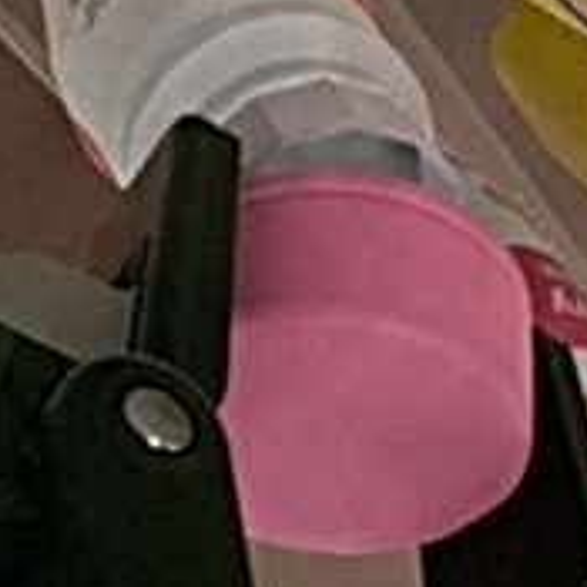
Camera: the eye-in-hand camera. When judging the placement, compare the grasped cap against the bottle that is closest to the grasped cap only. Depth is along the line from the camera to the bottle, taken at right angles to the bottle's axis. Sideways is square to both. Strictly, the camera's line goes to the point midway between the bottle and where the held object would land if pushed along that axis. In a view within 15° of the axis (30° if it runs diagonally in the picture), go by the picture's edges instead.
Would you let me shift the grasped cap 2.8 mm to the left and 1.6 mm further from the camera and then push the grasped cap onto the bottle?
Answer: No. That move goes the wrong way. Swing the grasped cap's back end 26° to the right and 3° nearer to the camera, pivoting on its leading end. Shift the grasped cap 2.8 mm to the right and 1.6 mm further from the camera. Then slide it straight on.

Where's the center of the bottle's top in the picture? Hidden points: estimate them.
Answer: (338, 253)

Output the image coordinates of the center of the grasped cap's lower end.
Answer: (341, 308)

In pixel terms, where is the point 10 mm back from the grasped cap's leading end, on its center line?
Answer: (332, 380)

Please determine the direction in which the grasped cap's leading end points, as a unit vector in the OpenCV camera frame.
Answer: [0.11, -0.60, 0.79]

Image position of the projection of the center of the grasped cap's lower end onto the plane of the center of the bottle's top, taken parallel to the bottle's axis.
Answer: (311, 255)

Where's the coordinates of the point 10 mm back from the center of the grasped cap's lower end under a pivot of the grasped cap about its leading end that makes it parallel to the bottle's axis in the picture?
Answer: (371, 361)
